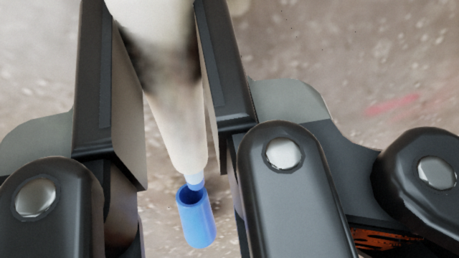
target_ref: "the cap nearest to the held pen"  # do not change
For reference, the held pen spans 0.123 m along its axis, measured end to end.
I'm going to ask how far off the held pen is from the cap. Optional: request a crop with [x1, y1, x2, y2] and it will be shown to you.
[160, 150, 260, 250]
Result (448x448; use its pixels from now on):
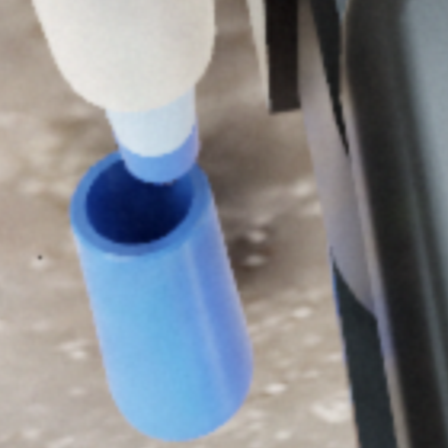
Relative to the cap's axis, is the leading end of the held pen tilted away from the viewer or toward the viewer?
away
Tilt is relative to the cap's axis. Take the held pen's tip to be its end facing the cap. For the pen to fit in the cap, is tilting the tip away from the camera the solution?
No
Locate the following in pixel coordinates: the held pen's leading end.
[167, 177]
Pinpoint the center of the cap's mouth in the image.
[139, 198]
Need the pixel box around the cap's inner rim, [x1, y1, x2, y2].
[85, 154, 192, 244]
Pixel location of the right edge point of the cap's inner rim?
[193, 183]
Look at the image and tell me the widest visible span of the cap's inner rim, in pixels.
112
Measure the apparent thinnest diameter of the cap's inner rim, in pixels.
87
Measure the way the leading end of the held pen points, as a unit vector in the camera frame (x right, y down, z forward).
[0.01, 0.59, 0.80]
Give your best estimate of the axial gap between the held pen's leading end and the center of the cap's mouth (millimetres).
2
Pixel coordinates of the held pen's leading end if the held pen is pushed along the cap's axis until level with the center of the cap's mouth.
[170, 190]
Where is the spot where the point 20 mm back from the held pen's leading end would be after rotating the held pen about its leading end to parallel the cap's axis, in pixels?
[138, 46]
